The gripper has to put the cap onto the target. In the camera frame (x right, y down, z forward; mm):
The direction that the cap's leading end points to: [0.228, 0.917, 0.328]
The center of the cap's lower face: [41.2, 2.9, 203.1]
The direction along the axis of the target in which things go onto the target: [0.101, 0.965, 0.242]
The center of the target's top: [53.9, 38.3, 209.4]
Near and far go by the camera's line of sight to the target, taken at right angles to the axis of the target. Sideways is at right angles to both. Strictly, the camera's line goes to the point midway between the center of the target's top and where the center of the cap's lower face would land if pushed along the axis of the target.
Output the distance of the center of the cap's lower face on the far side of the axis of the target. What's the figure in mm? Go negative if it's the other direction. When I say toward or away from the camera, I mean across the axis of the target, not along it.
0.6
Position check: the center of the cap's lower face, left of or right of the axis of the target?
left
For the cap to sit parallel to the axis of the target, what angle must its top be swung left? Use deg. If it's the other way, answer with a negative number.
-6.1
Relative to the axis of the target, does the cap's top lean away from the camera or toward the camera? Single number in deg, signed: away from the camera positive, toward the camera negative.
-6.9
